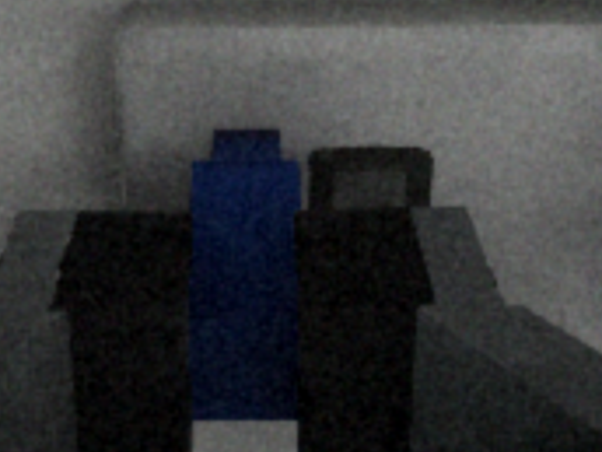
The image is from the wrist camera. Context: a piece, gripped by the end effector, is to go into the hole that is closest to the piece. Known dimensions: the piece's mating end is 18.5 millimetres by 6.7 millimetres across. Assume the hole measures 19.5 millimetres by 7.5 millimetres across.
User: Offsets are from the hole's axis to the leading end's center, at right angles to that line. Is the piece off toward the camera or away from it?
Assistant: toward

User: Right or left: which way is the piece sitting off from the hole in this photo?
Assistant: left

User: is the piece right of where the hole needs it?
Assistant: no

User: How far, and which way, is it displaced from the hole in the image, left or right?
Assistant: 12 mm left
